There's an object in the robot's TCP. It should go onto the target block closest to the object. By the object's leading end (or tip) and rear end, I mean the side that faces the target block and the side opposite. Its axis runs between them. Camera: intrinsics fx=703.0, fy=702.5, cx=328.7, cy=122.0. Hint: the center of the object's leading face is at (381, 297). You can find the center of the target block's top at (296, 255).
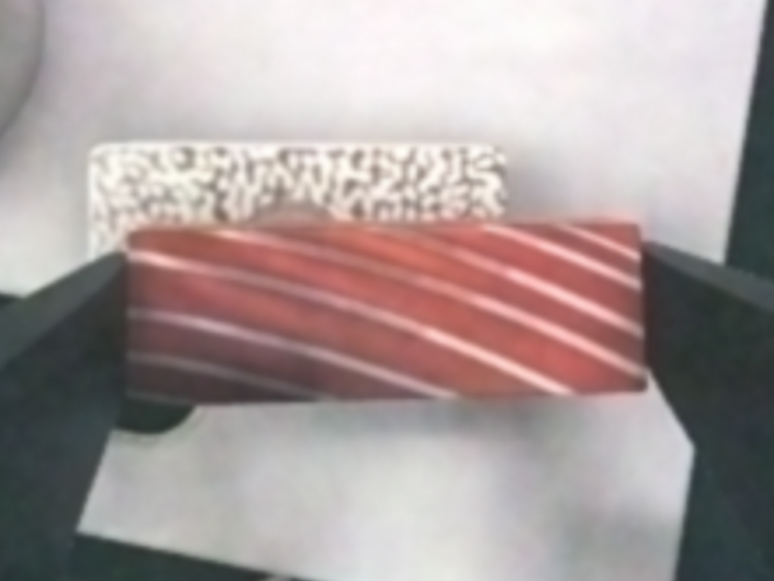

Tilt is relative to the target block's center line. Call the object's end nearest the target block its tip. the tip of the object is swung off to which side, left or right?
left
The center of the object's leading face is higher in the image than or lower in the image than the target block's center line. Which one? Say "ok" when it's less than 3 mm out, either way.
lower
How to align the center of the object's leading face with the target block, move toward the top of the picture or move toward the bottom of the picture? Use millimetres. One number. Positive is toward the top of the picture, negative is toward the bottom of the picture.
5.7
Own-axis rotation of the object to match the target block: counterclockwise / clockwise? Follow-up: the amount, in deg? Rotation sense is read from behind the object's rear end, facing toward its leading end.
1 degree clockwise
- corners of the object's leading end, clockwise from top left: (142, 223), (611, 214), (616, 370), (142, 383)
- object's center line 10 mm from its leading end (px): (389, 311)
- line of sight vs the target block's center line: 9 degrees
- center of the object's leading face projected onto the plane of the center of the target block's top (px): (380, 290)
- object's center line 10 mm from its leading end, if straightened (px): (384, 311)
